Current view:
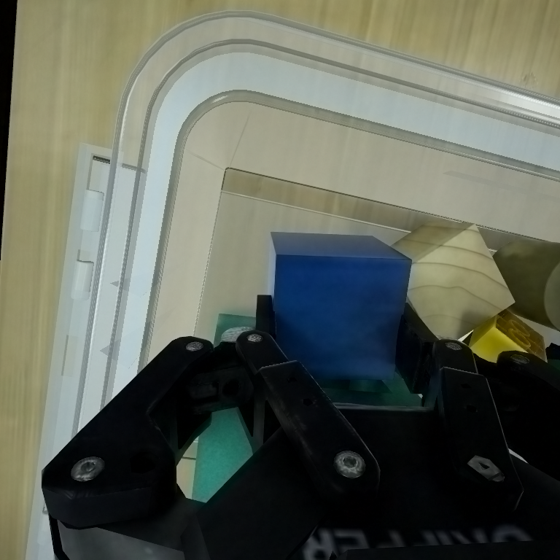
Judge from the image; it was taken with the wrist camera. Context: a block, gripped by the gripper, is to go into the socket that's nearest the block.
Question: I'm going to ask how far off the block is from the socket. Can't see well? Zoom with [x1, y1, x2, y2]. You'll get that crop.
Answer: [200, 200, 450, 450]
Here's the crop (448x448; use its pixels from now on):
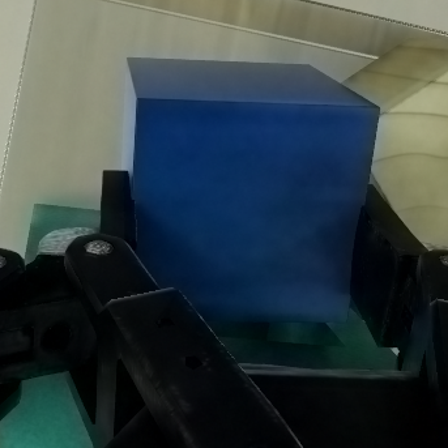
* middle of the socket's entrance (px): [213, 293]
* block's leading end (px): [219, 271]
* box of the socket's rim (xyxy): [109, 251, 346, 347]
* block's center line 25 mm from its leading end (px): [227, 182]
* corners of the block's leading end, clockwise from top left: [118, 229], [289, 233], [347, 323], [125, 321]
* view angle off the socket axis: 69 deg
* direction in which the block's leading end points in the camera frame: [-0.05, 0.96, 0.29]
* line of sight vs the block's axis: 63 deg
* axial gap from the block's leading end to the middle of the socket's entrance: 6.6 mm
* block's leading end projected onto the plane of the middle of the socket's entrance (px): [215, 294]
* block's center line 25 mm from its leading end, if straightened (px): [234, 180]

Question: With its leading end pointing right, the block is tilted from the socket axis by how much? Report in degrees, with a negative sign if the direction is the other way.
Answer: 4

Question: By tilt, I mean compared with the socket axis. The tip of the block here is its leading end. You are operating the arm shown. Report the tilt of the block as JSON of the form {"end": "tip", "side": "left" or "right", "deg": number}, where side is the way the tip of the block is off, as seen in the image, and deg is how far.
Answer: {"end": "tip", "side": "right", "deg": 4}

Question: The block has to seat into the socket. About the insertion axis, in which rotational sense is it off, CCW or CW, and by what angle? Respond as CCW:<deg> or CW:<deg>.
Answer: CW:2

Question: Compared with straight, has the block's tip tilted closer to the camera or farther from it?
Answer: Farther from the camera.

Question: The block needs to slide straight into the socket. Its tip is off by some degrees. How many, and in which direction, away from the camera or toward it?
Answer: 8 degrees, away from the camera.
